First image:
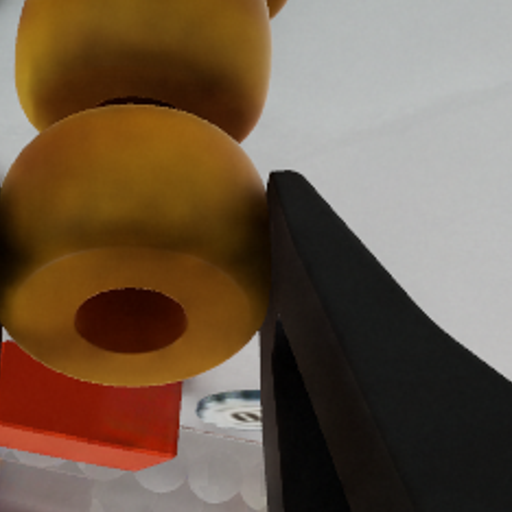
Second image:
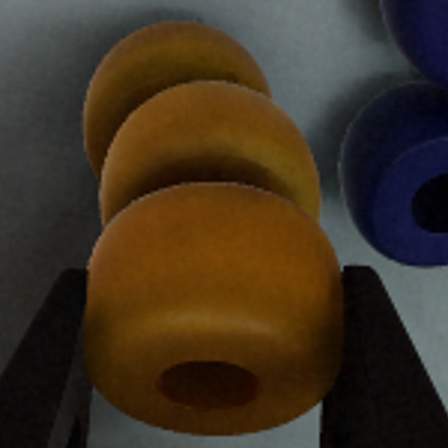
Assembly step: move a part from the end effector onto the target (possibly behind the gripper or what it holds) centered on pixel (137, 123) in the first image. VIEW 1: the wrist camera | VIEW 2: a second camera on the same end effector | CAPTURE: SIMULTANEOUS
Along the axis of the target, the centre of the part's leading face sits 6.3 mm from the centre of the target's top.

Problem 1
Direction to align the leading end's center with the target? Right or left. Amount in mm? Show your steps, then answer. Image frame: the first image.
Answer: Leading end at (133, 183), target at (137, 123)
Gap along the axis ≈ 6.3 mm
Pushed straight on, it lands at (138, 133)
Its miss has a component of 1.4 px right
Scale that way ≈ 9.23 px/mm
Offset = 1.4 / 9.23 = 0.2 mm
Answer: 0.2 mm left
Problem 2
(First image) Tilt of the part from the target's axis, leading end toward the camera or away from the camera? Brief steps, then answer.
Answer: If it were straight, the part would be seen about 63° from end-on
It's seen about 47° from end-on
Its tail end leans 63 - 47 = 16° toward the camera, so its leading end points away from the camera
Answer: away
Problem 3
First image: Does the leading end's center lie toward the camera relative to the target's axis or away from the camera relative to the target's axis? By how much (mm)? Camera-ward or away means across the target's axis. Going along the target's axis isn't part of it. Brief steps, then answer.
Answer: The first image: leading end at (133, 183), target at (137, 123)
The second image: leading end at (216, 249), target at (213, 234)
Let g be the gap along the axis, d the offset away from the first image's camera, and s the offset to the right in the first image
s ≈ 0.2 mm
In the first image it looks 6.5 mm out along the axis: 0.87 g + 0.5 d = 6.5
In the second image it looks 1.7 mm out along the axis: 0.56 g - 0.81 d - 0.14 s = 1.7
Solving: g = 6.2 mm, d = 2.2 mm
Answer: 2.2 mm away
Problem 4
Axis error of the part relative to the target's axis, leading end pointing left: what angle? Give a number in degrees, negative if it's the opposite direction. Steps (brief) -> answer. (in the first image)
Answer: Leading end at (133, 183)
10 mm back along its center line: (132, 255)
If it were straight, that would be at (125, 269)
The difference has a component of 5.4 px right
At about 9.92 px/mm, that's 5.4 / 9.92 = 0.5 mm
Its tail end leans asin(0.5 / 10) = 3° that way, so its leading end points left
Answer: 3
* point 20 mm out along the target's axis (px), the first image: (121, 295)
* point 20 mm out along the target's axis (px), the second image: (221, 341)
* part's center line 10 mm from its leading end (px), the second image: (212, 320)
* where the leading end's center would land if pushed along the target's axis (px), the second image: (213, 219)
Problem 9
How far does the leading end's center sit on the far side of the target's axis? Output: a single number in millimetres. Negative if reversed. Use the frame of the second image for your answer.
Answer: -2.2
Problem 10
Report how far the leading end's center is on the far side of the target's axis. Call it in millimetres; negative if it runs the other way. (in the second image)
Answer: -2.2
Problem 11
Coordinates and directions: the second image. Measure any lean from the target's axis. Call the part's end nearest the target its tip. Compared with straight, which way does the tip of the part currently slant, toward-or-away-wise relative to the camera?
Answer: Toward the camera
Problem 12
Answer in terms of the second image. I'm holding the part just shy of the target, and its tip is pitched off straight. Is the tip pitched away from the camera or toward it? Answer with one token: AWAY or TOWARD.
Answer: TOWARD
